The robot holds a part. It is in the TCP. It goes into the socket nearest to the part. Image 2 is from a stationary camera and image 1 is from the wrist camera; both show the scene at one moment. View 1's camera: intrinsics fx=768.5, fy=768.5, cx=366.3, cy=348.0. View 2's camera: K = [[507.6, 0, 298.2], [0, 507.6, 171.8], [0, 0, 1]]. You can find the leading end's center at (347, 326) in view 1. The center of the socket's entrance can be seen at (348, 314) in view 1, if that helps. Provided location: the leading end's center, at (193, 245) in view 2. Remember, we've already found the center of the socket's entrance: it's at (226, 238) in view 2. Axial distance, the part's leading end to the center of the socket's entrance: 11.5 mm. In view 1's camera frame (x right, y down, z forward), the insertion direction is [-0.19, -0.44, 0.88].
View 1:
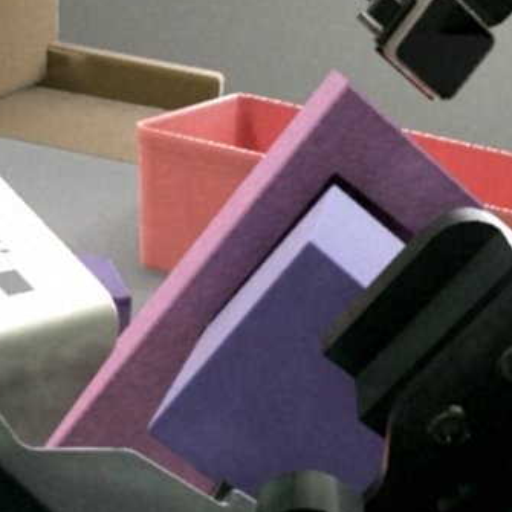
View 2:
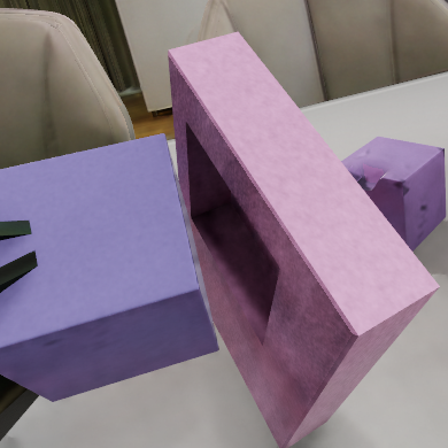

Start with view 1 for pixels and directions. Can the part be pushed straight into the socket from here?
Not yet. Swing the part's rear end 12° right and 9° farther from the camera, pivoting on its leading end. Shift the part 1.6 mm right and 2.4 mm farther from the camera. Then push it straight in.
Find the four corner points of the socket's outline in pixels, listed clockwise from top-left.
(337, 166), (490, 295), (357, 439), (197, 335)
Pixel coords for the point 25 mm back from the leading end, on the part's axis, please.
(339, 360)
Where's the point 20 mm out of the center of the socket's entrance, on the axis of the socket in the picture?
(360, 343)
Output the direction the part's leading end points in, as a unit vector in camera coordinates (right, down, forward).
[0.06, -0.38, 0.92]
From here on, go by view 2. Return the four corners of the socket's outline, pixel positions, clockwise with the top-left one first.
(185, 117), (281, 269), (262, 346), (190, 218)
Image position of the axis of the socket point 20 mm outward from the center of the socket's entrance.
(174, 261)
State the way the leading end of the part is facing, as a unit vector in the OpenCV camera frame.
[0.95, -0.23, 0.20]
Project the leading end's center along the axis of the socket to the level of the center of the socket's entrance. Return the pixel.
(222, 232)
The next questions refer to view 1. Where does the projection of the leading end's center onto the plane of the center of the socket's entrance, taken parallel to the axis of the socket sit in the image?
(340, 310)
